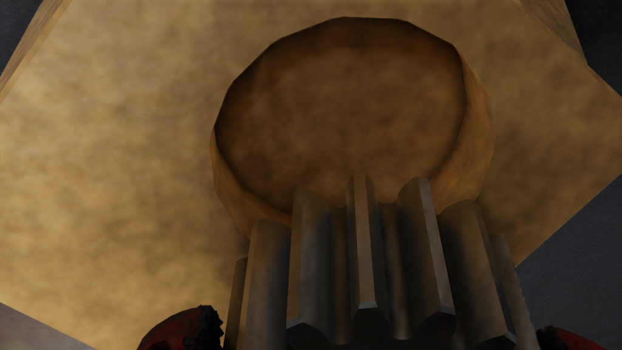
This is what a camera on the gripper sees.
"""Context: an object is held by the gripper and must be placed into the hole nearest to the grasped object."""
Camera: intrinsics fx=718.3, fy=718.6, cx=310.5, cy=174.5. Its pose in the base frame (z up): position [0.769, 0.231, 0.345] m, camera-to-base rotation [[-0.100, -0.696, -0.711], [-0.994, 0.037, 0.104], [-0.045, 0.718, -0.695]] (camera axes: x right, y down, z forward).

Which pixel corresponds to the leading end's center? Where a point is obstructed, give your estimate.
(372, 283)
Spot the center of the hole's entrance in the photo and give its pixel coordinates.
(354, 156)
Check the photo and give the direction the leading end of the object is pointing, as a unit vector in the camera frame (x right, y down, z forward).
[0.02, -0.58, 0.82]
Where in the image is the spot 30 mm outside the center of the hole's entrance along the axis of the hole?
(393, 278)
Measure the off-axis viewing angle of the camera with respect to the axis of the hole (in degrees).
30
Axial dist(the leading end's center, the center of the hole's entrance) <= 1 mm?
No
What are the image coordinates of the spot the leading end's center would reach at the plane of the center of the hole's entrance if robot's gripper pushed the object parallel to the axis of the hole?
(362, 250)
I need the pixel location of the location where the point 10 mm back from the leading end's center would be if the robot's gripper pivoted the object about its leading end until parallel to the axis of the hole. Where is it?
(384, 327)
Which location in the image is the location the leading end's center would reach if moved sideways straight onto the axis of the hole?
(363, 185)
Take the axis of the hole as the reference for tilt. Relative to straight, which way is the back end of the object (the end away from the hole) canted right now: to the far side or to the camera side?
Far side
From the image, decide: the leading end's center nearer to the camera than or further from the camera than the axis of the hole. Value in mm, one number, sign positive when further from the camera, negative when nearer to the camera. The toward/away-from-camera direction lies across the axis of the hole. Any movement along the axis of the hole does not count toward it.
18
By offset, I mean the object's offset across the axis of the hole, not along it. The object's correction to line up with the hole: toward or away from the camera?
Toward
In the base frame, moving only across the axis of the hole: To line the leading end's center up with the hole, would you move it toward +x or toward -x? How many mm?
17 mm +x
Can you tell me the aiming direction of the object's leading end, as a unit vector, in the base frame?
[-0.18, 0.05, -0.98]
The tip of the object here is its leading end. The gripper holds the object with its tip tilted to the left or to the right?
The tip is tilted to the right.
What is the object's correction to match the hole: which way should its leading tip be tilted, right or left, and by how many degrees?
Left, 8 degrees
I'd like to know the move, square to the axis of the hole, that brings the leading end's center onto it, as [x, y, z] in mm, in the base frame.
[17.3, 0.4, -4.6]
